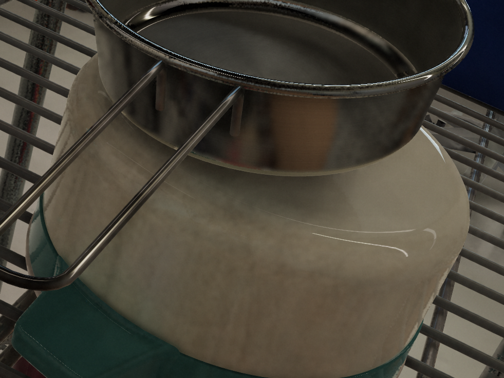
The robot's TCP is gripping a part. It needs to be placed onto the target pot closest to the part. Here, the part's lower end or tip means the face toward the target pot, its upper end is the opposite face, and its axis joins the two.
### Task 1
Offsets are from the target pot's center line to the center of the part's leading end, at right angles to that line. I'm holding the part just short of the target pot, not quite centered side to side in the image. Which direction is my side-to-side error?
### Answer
Leftward.

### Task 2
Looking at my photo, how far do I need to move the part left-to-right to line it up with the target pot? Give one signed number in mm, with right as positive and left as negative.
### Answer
+10 mm

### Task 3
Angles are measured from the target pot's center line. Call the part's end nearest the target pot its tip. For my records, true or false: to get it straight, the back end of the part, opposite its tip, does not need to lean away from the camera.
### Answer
False

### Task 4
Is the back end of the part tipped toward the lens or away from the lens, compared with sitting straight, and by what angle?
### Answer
Toward the lens, 6.9°

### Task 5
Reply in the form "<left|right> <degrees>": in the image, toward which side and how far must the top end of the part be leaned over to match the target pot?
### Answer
right 9.2

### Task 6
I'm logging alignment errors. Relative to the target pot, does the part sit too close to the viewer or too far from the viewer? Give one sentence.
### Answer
It sits too close to the viewer.

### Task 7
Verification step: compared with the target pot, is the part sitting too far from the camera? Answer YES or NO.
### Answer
NO

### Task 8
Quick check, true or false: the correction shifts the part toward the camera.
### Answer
False
